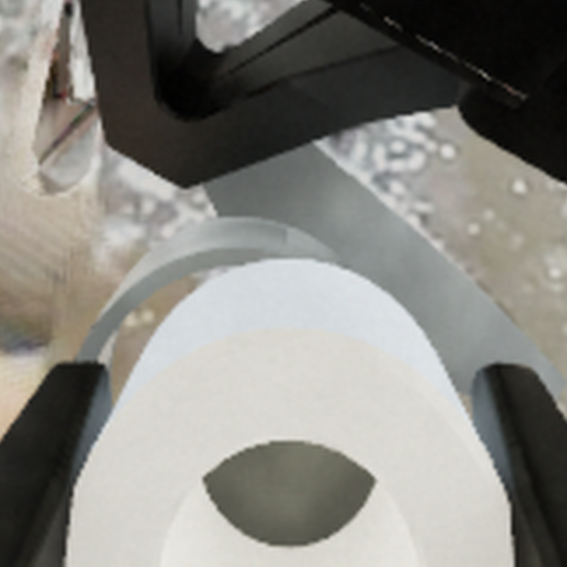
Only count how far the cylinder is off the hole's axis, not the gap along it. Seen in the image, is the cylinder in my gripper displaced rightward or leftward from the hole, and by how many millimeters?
Rightward, 5.9 mm

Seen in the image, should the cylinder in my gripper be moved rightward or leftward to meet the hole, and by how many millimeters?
Leftward, 5.9 mm

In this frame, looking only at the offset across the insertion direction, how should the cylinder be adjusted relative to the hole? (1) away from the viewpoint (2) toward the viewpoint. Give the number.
1

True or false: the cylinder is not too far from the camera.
True

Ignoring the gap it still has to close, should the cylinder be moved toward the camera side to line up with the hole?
No
